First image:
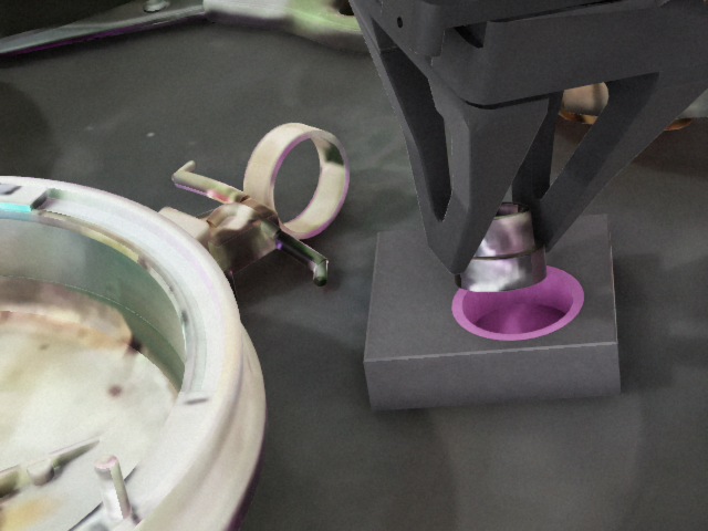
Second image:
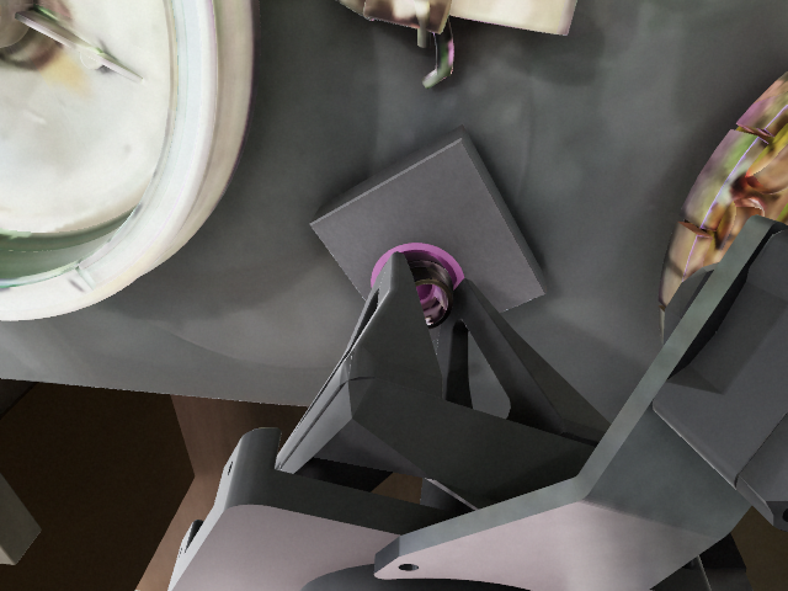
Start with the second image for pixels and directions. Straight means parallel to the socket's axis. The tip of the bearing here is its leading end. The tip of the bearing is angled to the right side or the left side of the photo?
It is angled to the left side.
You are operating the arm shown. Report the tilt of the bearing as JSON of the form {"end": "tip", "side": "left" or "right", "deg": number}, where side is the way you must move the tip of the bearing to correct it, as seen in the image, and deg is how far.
{"end": "tip", "side": "right", "deg": 15}
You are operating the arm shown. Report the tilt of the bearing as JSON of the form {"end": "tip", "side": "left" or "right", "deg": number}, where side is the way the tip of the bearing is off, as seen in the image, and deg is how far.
{"end": "tip", "side": "left", "deg": 15}
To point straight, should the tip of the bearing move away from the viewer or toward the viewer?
toward
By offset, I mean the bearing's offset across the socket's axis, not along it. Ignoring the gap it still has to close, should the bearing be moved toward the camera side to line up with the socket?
No
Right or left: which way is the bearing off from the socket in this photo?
It's off to the left.
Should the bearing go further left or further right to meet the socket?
right
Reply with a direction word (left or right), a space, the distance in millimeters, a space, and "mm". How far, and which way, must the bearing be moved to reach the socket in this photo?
right 1.3 mm
